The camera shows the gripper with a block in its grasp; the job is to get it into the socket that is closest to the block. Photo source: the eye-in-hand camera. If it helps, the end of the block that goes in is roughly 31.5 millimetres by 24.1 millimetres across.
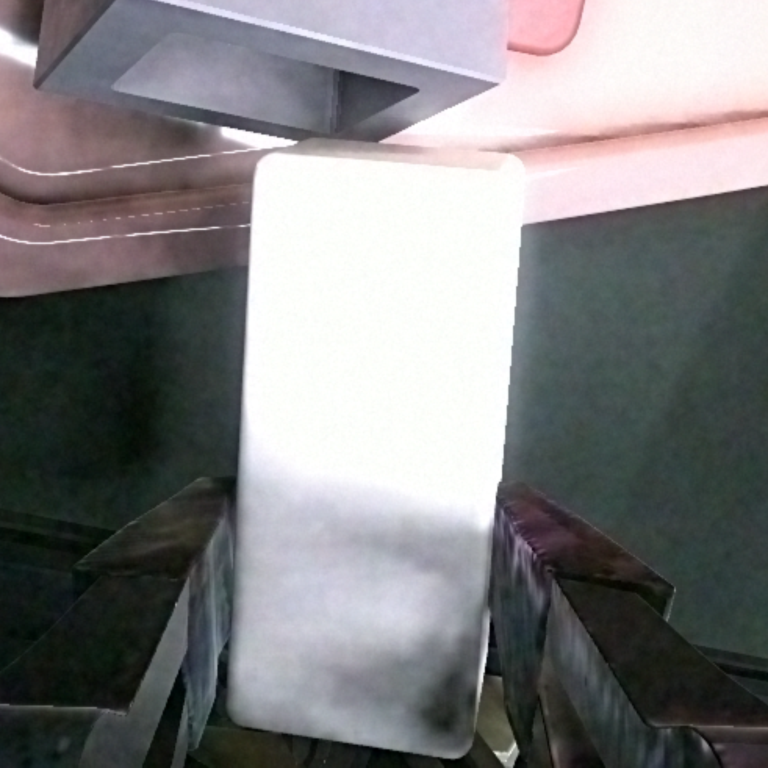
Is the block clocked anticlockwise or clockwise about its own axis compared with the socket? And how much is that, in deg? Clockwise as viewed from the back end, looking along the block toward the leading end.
anticlockwise, 37.0 degrees
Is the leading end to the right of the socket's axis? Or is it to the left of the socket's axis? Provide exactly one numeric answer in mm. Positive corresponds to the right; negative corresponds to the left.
17
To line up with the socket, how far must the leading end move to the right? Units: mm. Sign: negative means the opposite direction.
-17
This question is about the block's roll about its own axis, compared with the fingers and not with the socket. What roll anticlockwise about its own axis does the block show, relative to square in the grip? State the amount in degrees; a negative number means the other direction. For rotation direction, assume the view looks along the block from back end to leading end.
12.7
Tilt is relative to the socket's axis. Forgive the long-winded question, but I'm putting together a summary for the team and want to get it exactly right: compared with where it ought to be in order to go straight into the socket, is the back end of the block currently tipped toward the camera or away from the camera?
Away
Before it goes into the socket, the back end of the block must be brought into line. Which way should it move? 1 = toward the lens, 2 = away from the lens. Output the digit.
1
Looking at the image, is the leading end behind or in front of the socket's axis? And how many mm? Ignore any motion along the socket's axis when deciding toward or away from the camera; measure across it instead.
behind, 2 mm
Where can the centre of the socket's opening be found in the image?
(262, 89)
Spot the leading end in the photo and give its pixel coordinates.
(398, 152)
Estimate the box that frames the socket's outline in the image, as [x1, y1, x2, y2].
[107, 30, 424, 135]
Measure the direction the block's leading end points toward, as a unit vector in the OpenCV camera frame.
[0.07, -0.99, -0.12]
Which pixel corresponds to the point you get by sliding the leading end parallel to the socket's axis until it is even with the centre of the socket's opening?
(400, 104)
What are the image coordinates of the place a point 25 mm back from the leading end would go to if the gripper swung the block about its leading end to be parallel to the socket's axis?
(387, 352)
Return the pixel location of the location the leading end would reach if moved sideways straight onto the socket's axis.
(258, 138)
